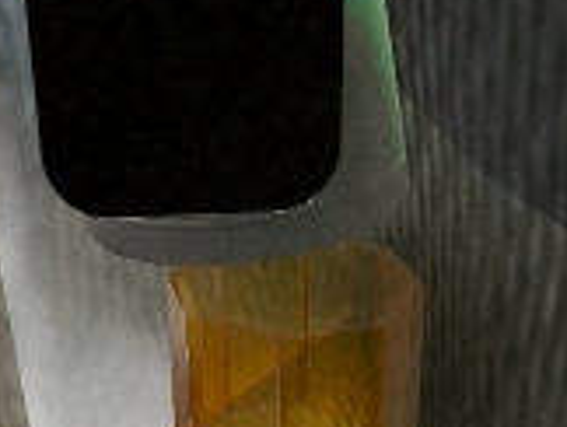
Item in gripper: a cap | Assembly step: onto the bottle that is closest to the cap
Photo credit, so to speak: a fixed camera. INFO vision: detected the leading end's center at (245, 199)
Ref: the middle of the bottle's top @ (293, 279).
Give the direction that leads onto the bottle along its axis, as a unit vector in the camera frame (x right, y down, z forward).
[0.01, 0.89, 0.46]
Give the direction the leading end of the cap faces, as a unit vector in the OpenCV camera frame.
[0.14, 0.88, 0.46]
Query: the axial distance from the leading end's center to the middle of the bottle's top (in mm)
8.4 mm
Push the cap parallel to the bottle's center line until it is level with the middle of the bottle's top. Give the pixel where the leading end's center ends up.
(247, 278)
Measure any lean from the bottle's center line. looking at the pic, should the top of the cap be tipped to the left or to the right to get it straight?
right
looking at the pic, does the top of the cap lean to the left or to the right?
left
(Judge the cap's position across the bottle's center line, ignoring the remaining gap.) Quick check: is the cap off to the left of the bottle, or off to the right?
It's off to the left.
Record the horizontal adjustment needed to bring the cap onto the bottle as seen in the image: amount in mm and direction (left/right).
4.5 mm right
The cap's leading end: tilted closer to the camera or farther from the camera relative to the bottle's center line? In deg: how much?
Farther, 1°
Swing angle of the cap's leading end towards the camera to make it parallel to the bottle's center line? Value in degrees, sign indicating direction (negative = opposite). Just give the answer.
1
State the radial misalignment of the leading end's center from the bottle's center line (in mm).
4.5 mm
